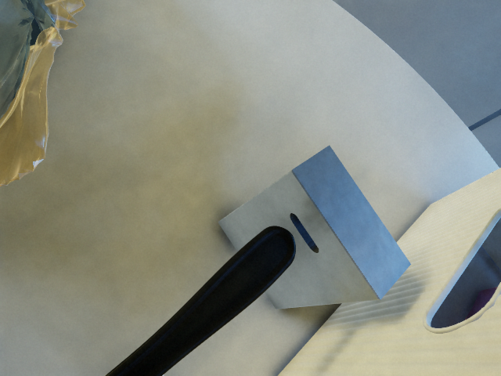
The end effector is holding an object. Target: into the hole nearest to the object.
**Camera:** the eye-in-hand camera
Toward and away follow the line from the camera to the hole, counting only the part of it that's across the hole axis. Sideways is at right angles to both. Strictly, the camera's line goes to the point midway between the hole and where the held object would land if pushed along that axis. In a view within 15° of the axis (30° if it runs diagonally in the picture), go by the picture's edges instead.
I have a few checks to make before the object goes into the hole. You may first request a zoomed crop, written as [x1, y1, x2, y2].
[120, 90, 360, 330]
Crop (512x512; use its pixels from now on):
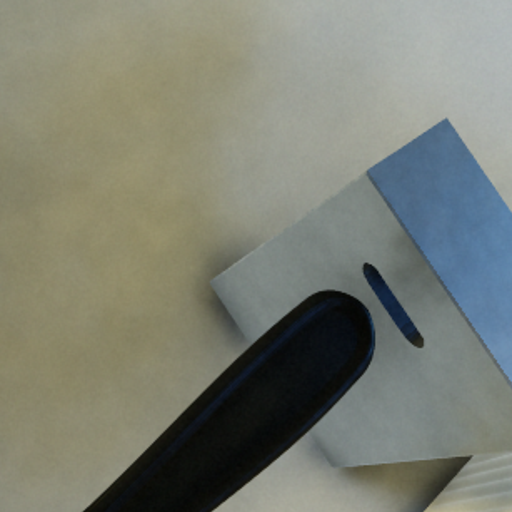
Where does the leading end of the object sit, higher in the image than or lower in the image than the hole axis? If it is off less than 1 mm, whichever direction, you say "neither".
Higher
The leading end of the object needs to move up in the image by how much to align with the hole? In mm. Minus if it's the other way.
-3
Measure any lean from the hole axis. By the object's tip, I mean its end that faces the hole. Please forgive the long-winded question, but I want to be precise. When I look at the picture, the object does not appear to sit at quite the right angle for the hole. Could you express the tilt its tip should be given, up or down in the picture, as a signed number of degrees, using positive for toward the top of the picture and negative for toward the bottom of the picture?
-3.4°
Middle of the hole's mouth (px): [392, 305]
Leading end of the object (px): [363, 308]
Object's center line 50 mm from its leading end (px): [187, 470]
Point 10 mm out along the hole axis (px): [361, 330]
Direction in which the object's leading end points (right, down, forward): [0.68, -0.51, 0.52]
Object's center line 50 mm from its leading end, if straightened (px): [178, 456]
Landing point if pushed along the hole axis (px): [385, 291]
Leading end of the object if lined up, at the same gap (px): [370, 323]
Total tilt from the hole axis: 3.6 degrees
